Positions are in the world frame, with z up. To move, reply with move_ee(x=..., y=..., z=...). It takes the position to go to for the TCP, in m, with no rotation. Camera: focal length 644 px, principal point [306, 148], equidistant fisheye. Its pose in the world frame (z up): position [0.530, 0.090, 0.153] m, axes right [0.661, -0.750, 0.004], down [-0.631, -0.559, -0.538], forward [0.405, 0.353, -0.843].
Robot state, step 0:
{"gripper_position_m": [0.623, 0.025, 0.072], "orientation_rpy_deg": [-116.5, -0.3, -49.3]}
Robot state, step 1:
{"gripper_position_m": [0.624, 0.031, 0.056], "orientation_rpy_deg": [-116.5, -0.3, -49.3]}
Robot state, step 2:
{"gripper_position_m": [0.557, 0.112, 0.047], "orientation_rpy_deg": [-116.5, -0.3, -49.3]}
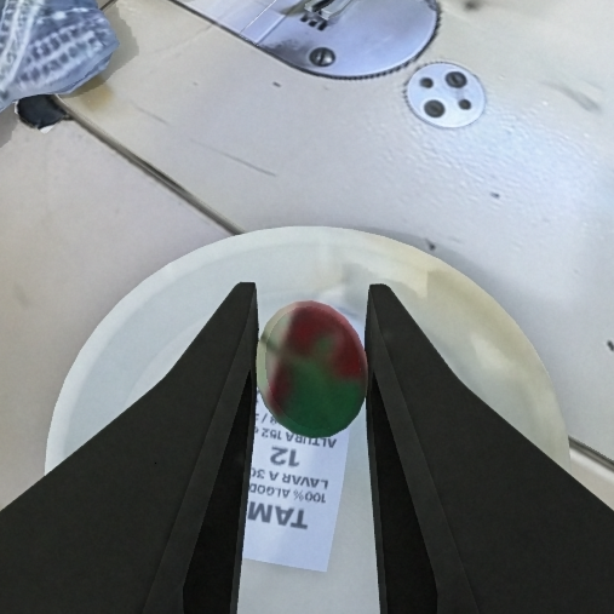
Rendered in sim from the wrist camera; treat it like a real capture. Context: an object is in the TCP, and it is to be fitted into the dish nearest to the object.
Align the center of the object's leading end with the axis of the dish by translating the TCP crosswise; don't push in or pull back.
move_ee(x=0.545, y=0.101, z=0.047)
